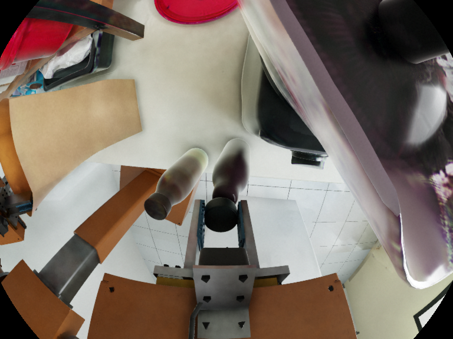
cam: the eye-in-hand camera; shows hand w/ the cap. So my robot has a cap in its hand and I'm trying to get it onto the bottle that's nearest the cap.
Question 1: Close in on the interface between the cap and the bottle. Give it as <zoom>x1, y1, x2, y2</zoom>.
<zoom>170, 160, 270, 260</zoom>
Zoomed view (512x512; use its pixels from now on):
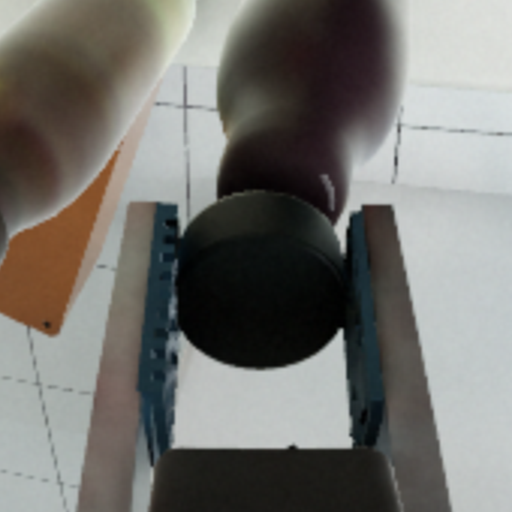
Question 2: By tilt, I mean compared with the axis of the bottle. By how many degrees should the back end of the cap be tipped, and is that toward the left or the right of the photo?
9°, toward the left.
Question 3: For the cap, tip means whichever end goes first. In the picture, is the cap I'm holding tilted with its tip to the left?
Yes
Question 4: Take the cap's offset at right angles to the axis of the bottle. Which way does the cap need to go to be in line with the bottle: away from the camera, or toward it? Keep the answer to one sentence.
It needs to go toward the camera.
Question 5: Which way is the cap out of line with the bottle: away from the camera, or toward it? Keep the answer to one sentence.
It is out of line away from the camera.
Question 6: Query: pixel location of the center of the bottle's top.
(276, 208)
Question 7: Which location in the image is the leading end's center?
(259, 259)
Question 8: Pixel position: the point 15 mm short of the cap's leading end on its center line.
(260, 308)
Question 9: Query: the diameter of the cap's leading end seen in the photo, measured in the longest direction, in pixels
165 px
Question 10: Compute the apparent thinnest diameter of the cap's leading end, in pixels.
132 px
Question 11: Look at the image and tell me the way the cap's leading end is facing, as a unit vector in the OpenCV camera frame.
[-0.04, -0.38, 0.92]
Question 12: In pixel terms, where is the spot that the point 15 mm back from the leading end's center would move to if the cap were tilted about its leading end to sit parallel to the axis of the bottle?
(245, 308)
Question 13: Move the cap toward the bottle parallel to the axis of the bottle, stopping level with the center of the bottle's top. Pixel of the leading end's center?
(266, 234)
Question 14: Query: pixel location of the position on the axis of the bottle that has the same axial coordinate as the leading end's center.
(270, 232)
